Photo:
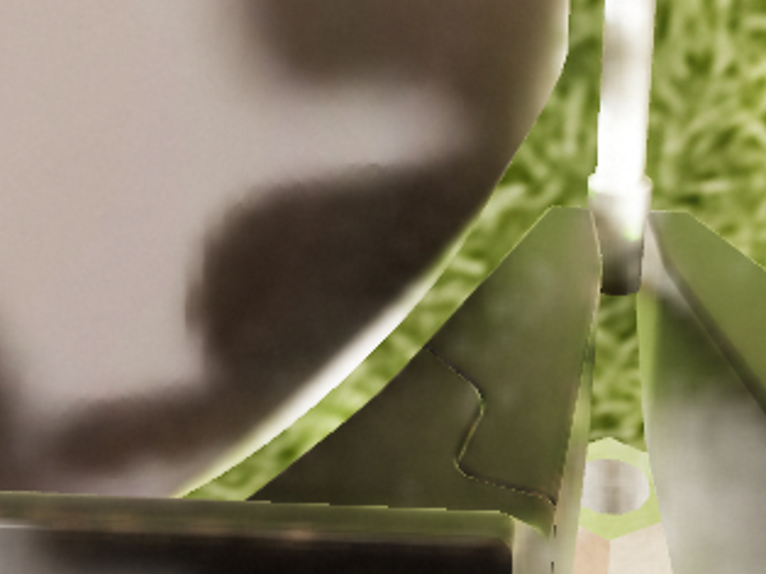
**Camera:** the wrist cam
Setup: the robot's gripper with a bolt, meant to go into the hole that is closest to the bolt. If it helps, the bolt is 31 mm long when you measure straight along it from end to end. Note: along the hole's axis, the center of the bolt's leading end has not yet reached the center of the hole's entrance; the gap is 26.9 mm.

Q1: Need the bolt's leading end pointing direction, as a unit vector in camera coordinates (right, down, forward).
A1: [0.00, 0.91, 0.42]
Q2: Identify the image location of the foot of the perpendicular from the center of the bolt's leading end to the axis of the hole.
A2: (620, 270)
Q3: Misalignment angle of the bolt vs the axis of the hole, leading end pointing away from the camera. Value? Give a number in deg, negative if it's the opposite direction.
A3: -2
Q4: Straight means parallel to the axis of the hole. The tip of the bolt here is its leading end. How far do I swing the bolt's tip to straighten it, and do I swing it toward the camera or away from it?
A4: 2°, away from the camera
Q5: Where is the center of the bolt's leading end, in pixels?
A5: (614, 279)
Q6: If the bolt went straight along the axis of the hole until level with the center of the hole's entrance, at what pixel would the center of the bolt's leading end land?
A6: (604, 496)
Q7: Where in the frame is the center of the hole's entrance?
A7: (609, 486)
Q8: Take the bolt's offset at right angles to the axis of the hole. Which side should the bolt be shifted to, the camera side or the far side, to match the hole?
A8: The far side, 1.7 mm.
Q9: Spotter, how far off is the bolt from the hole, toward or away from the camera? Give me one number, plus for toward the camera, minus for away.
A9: +1.7 mm
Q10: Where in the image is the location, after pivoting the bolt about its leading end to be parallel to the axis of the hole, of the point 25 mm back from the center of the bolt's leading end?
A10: (626, 30)
